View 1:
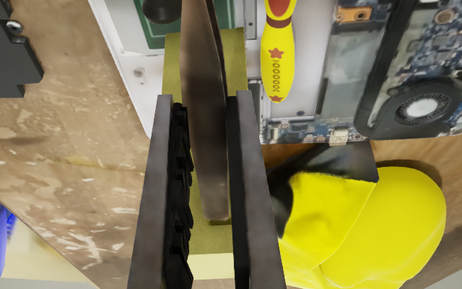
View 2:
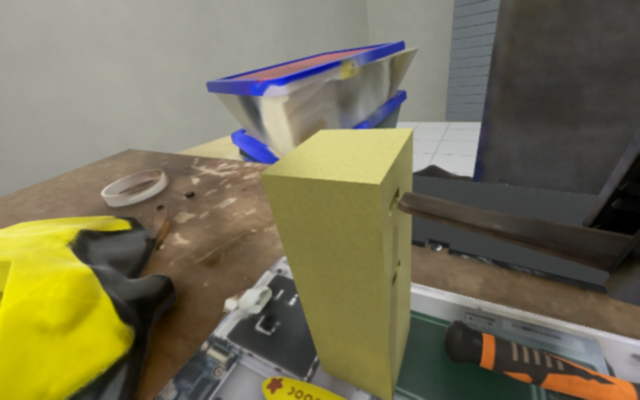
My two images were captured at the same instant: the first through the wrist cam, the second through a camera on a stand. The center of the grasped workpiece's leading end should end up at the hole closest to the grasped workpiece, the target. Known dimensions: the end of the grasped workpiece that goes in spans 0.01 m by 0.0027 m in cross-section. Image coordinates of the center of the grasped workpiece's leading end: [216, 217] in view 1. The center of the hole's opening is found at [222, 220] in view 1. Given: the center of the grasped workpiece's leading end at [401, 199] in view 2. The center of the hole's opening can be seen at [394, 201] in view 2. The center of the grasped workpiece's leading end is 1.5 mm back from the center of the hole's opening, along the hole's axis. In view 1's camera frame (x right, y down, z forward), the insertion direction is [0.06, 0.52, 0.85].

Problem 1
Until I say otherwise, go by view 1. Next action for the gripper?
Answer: Tilt the grasped workpiece's back end 4° to the left and 6° nearer to the camera, pivoting on its leading end. Roll it 7° anticlockwise, as seen from its back end. Shift the grasped workpiece 2.0 mm to the right and 1.0 mm nearer to the camera. Then slide it straight in.
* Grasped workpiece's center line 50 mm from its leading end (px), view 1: [208, 135]
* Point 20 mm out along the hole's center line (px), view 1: [217, 199]
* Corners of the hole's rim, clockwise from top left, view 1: [207, 215], [236, 214], [237, 224], [207, 226]
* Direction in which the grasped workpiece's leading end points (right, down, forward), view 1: [0.02, 0.62, 0.79]
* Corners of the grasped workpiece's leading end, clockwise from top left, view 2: [405, 190], [404, 197], [396, 209], [397, 203]
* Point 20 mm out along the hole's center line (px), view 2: [470, 210]
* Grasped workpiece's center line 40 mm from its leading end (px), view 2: [571, 240]
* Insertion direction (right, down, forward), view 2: [-0.87, -0.11, 0.48]
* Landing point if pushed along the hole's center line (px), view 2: [396, 199]
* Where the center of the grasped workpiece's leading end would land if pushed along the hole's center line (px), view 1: [216, 218]
